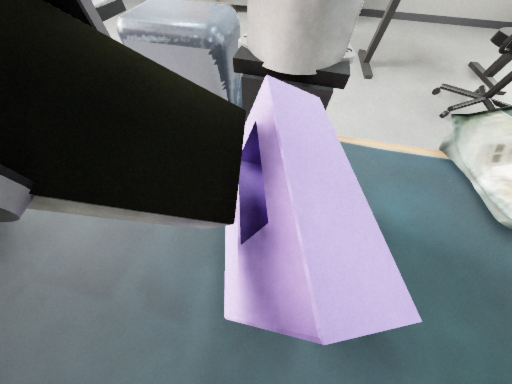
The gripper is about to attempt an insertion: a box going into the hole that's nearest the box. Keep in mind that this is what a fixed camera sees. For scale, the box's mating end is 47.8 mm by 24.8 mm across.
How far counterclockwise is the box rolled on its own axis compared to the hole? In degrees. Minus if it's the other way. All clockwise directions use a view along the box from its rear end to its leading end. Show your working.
Across its leading end, its midline runs from (219,227) to (233,126)
Matched to the hole, that would run from (226,224) to (228,134)
So it's rolled about 14° clockwise
Answer: -14
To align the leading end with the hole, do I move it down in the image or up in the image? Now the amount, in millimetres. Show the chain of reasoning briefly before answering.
Leading end at (227,171), hole at (248,180)
Gap along the axis ≈ 9.9 mm
Pushed straight in, it lands at (248,175)
Its miss has a component of 4.8 px up in the image
Scale that way ≈ 2.24 px/mm
Offset = 4.8 / 2.24 = 2.1 mm
Answer: down, 2.1 mm
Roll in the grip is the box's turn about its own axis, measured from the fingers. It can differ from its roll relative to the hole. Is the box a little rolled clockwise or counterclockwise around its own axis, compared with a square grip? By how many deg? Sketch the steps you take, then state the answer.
Across its leading end, its midline runs from (219,227) to (233,126)
Square in the fingers, that would run from (226,224) to (228,134)
So it's rolled about 14° clockwise
Answer: clockwise, 14 deg
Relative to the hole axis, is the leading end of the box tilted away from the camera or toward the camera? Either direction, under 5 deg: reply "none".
away
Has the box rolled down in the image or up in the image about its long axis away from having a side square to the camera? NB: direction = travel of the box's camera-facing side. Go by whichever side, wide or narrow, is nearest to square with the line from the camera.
up
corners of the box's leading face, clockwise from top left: (246,110), (234,224), (208,230), (223,139)
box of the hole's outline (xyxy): [237, 119, 268, 245]
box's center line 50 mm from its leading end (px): (67,119)
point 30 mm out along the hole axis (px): (175,167)
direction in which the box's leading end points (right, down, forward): [0.83, 0.24, 0.50]
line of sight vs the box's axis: 71 deg
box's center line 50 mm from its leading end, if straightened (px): (75,143)
